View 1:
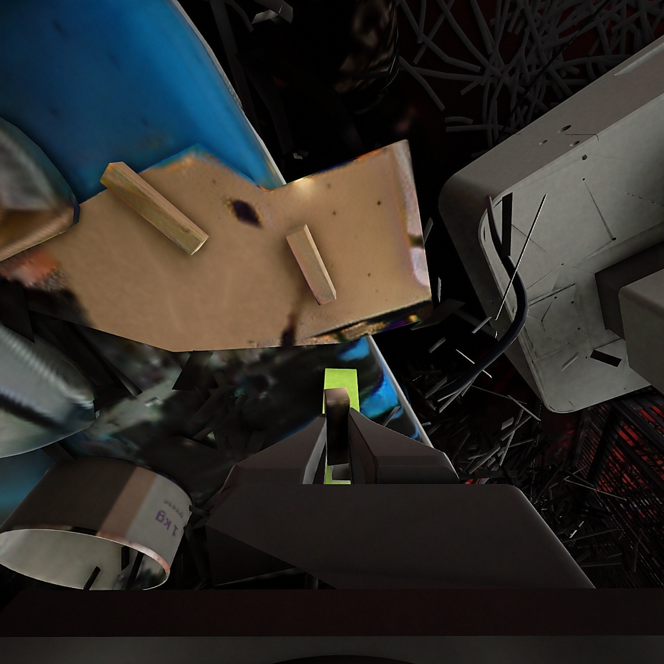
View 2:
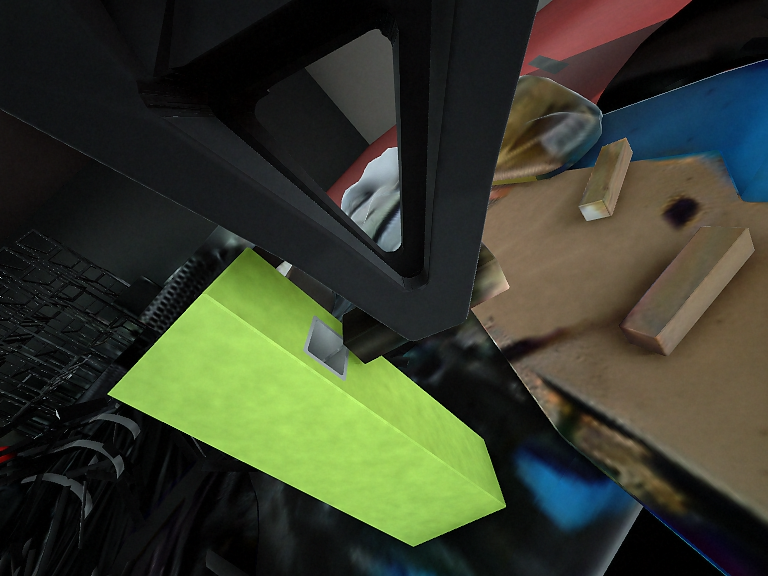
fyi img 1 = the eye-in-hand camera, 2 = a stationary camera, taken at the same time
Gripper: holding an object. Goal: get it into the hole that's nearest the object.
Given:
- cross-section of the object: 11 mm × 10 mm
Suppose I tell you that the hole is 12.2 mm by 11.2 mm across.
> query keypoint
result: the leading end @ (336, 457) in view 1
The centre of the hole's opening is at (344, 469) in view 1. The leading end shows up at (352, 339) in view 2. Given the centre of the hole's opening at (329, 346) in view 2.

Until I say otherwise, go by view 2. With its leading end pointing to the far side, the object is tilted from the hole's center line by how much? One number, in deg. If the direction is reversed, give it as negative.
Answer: -6
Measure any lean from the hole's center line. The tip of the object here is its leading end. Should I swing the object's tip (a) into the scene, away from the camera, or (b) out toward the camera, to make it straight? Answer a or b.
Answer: a
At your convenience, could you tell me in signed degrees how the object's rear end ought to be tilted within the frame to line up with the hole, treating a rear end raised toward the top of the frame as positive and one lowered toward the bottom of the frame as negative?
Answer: +8°
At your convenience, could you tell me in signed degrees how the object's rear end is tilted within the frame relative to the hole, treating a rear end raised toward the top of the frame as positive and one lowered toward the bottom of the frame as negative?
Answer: -8°
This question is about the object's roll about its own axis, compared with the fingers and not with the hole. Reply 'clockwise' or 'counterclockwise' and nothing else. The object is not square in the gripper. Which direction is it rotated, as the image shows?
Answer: counterclockwise
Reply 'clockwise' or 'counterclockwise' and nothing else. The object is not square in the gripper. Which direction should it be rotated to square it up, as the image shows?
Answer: clockwise
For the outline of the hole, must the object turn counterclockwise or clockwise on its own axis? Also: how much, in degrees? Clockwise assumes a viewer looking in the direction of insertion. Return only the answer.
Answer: Clockwise, 9°
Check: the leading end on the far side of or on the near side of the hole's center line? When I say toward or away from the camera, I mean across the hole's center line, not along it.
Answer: Far side
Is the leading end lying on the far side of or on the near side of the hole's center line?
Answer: Far side
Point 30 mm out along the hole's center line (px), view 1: (346, 432)
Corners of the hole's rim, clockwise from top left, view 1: (332, 459), (355, 460), (356, 480), (331, 480)
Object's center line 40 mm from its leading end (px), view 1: (336, 394)
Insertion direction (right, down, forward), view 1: [-0.02, 0.83, 0.56]
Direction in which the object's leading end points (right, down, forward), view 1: [0.01, 0.91, 0.41]
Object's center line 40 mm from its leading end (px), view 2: (492, 262)
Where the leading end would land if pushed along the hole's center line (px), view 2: (343, 347)
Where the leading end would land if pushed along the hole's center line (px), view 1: (336, 461)
